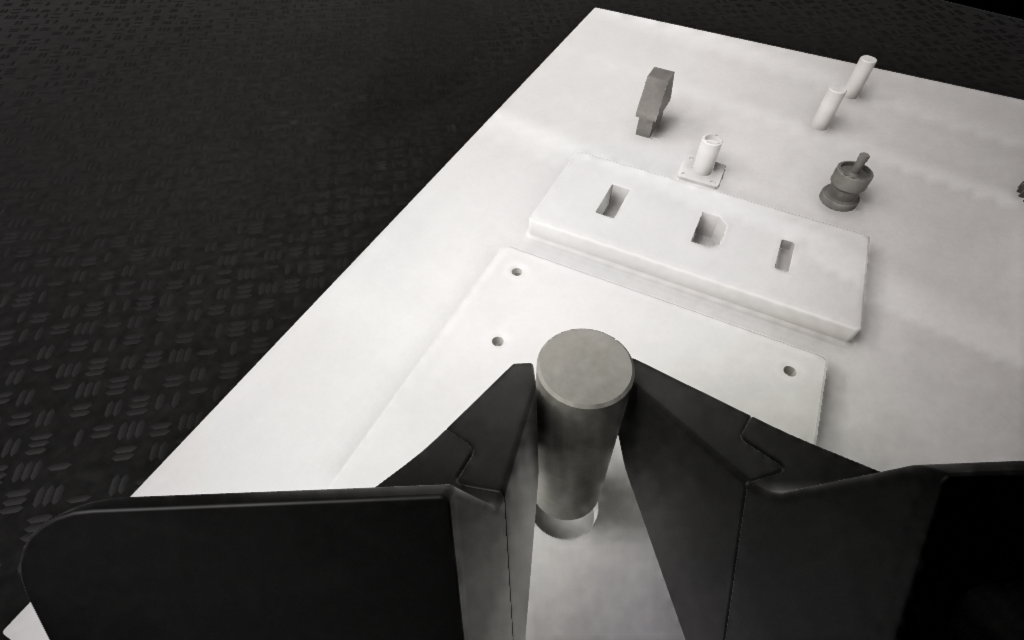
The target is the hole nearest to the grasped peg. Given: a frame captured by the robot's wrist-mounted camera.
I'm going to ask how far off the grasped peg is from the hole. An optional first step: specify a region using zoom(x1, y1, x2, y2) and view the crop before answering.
zoom(400, 350, 680, 630)
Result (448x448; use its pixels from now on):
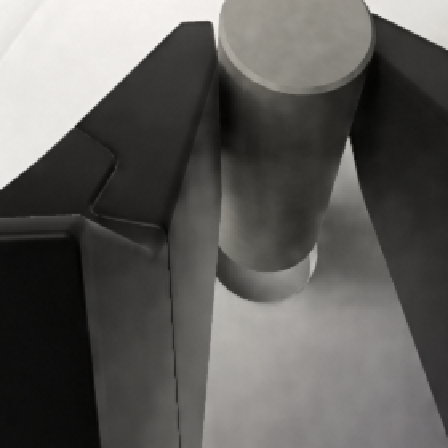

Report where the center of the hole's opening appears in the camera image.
(261, 245)

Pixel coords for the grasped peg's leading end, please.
(264, 218)

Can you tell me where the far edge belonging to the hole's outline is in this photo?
(274, 194)

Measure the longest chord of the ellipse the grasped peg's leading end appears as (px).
112

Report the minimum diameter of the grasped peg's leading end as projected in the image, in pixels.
104

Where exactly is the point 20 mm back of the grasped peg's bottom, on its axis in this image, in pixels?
(275, 155)

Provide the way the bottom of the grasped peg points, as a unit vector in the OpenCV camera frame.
[0.01, 0.64, 0.77]

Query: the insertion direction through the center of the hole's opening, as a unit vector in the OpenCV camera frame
[-0.02, 0.63, 0.78]

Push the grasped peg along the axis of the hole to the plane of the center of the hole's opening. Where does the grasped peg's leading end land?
(257, 246)

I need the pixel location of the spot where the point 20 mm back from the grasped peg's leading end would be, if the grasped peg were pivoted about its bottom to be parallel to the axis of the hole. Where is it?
(279, 157)

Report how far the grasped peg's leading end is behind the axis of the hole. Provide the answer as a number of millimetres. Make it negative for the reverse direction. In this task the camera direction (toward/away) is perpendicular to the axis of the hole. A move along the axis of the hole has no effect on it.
-0.3

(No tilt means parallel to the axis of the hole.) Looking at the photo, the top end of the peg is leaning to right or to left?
left
